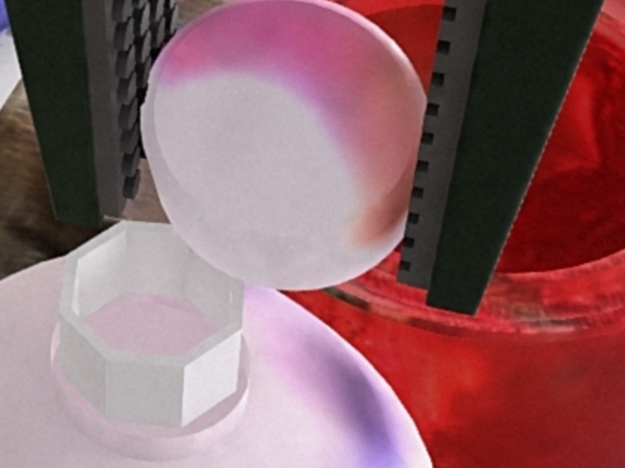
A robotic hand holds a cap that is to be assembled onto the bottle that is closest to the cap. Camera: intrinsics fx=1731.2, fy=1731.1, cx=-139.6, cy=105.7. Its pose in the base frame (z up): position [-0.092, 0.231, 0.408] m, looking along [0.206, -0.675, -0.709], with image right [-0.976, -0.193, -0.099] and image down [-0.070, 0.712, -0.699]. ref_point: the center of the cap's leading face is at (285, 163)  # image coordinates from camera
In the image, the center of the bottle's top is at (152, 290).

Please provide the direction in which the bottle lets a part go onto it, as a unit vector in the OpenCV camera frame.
[0.10, 0.70, 0.71]
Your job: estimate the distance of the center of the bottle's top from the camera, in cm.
20.7 cm
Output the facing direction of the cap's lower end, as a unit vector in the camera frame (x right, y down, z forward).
[0.25, 0.32, 0.91]
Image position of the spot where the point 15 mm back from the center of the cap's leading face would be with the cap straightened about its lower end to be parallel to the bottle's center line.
(296, 60)
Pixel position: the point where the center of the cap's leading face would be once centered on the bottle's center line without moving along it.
(156, 134)
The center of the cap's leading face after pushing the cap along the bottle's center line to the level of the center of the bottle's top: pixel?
(267, 320)
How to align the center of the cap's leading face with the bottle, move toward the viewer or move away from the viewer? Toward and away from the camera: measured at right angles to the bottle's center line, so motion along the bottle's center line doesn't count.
Away
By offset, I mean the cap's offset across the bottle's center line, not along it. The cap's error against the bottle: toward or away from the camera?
Toward
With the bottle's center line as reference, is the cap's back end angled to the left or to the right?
Left
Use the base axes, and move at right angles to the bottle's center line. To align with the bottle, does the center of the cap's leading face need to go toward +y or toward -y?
-y
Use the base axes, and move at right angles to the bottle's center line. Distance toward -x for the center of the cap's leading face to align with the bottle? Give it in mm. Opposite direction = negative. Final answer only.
-13.4
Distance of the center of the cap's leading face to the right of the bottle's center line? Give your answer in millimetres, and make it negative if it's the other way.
13.4
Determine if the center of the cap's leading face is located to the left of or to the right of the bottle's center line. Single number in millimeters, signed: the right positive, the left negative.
13.4
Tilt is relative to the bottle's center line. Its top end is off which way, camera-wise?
Toward the camera.
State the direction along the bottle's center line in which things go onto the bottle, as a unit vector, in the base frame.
[0.00, 0.00, -1.00]
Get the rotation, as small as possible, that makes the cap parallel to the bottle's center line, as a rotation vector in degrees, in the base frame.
[26, -5, 0]
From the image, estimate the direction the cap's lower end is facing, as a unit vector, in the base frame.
[-0.08, -0.44, -0.89]
